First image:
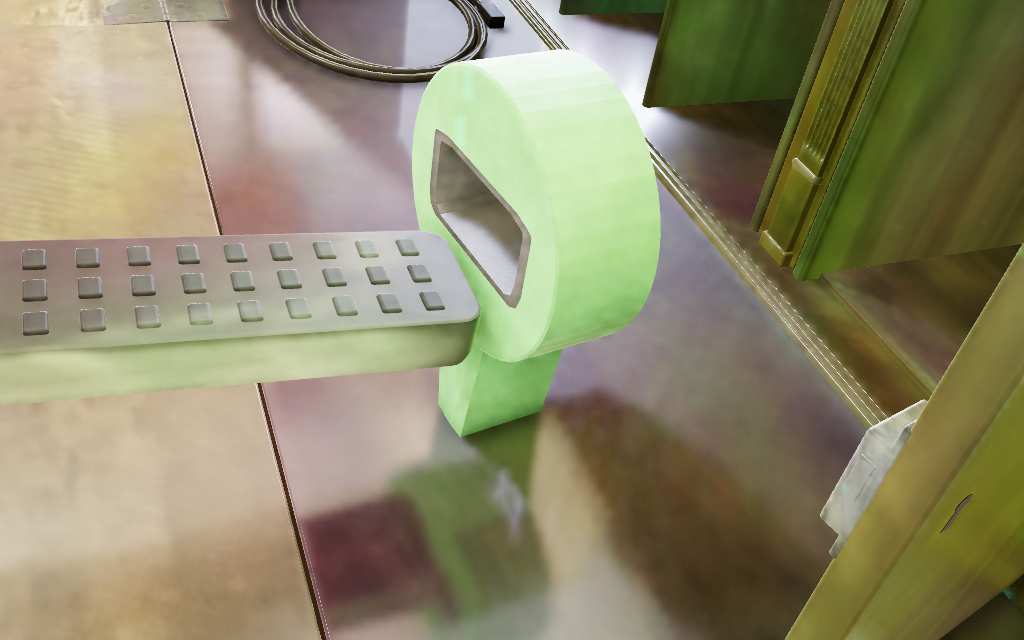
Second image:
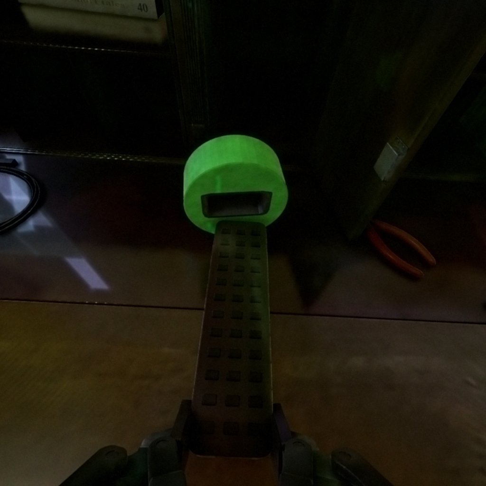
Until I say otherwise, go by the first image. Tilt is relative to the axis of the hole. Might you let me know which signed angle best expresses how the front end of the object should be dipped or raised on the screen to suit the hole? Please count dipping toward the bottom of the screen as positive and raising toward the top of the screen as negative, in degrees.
-10°

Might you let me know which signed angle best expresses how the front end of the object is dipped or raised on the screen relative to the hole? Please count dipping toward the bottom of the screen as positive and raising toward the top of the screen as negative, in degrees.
+10°

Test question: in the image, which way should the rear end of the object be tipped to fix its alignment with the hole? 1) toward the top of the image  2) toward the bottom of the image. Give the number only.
2

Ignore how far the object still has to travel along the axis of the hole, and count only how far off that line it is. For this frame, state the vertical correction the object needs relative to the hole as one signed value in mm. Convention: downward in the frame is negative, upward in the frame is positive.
+22.3 mm

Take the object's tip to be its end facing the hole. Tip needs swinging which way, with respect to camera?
Away from the camera.

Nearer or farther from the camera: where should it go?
nearer

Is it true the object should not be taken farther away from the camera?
Yes

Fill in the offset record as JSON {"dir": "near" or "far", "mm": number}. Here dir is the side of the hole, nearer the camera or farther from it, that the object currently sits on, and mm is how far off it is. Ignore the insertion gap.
{"dir": "far", "mm": 14.1}
